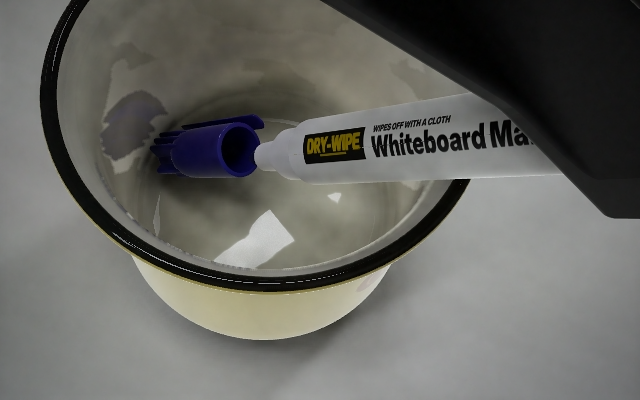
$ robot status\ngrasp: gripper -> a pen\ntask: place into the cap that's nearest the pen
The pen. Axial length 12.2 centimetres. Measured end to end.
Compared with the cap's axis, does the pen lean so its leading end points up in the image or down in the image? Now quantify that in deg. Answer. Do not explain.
down, 1°
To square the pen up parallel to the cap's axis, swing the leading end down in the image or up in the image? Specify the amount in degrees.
up, 1°
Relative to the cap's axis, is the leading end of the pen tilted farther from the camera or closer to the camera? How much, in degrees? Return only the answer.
farther, 7°
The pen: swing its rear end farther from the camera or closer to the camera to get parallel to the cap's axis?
farther
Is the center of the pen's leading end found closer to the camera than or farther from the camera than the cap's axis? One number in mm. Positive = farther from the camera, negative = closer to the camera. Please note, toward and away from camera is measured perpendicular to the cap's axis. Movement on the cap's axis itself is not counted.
-5.5
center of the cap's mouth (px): [240, 149]
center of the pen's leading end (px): [250, 158]
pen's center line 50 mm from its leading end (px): [378, 145]
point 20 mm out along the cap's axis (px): [286, 145]
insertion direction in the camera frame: [-0.70, -0.01, 0.72]
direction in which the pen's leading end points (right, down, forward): [-0.61, 0.00, 0.80]
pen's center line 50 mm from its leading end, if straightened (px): [398, 149]
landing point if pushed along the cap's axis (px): [225, 160]
